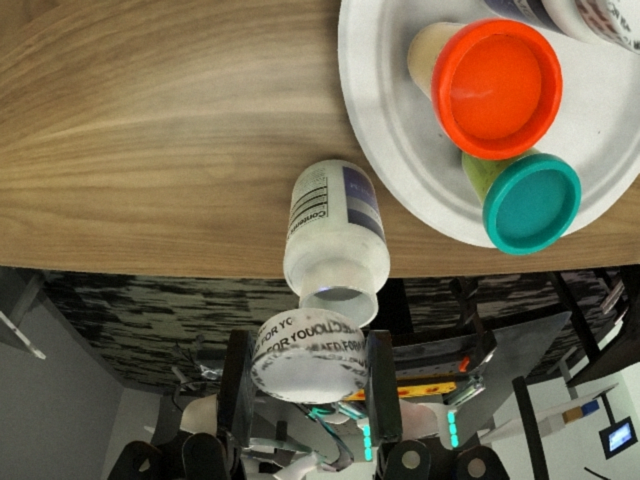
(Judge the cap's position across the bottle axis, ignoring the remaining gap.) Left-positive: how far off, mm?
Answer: 10.3 mm
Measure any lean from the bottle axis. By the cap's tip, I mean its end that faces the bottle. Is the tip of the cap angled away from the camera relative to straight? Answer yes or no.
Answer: yes
